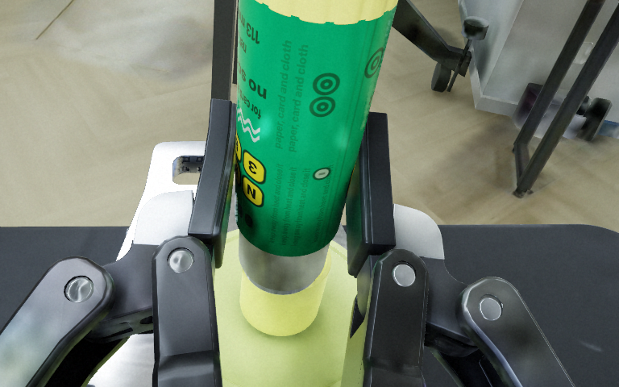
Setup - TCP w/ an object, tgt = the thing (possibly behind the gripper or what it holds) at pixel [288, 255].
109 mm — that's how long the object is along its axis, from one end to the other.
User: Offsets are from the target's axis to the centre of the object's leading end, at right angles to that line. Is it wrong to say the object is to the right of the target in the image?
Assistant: Yes
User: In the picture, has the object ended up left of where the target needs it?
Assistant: Yes
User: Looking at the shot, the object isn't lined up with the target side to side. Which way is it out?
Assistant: Left
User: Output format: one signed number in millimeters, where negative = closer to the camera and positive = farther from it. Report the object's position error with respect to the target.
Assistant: -13.6
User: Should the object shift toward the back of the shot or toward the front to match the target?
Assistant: Toward the back
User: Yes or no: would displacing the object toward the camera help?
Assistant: No
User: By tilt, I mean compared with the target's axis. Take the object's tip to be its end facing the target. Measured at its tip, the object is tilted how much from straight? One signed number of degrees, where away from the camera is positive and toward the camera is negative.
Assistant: +6°
